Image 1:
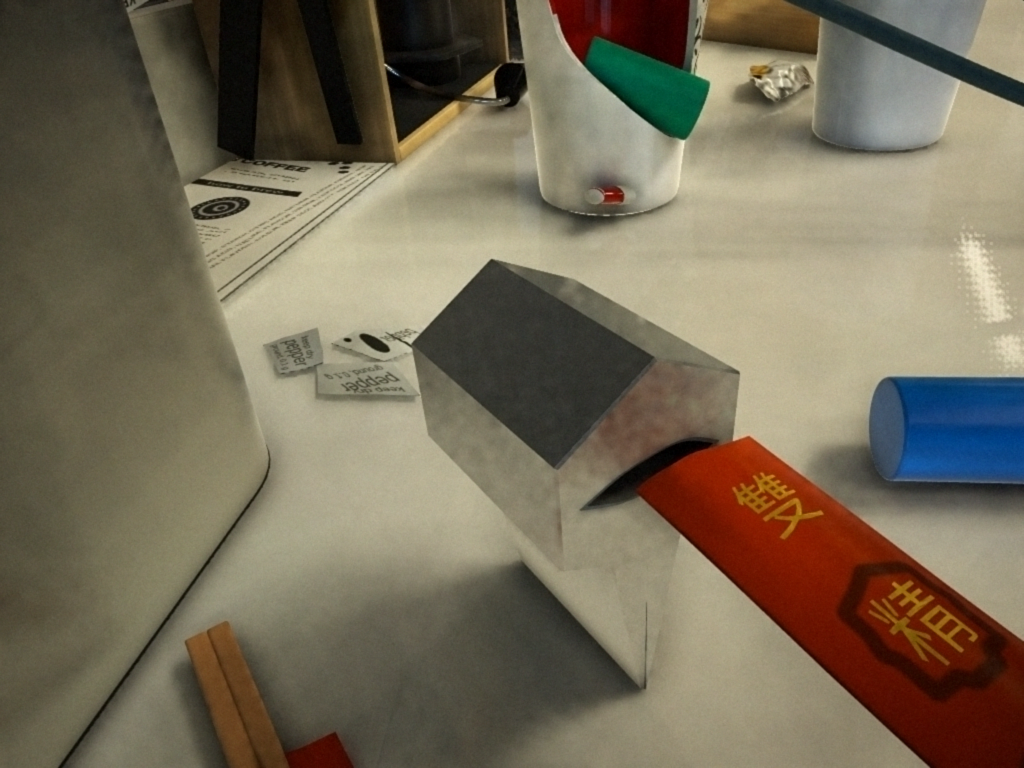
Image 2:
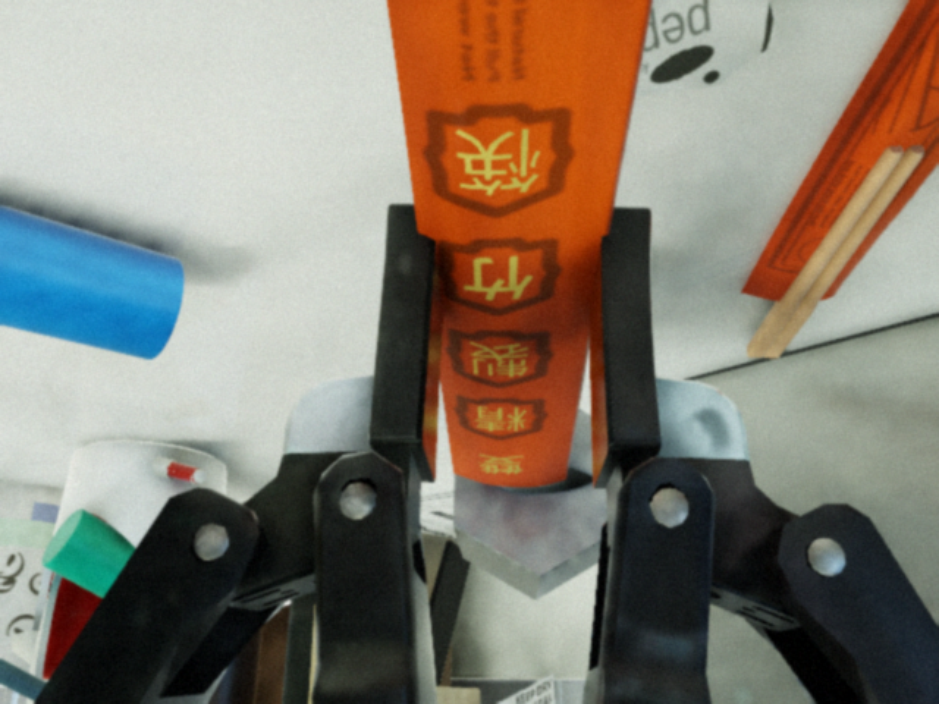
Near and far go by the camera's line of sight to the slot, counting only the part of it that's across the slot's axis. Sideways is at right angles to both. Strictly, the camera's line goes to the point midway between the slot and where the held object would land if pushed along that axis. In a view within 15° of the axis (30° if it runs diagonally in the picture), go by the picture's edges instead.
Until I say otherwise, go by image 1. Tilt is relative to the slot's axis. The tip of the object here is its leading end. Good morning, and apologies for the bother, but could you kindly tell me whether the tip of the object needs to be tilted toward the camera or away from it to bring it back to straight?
Away

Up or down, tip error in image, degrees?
Up 4°

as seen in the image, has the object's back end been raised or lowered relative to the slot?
it's been lowered.

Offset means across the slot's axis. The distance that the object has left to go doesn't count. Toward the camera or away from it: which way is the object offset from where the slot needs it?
Away

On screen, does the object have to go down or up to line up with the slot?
Down
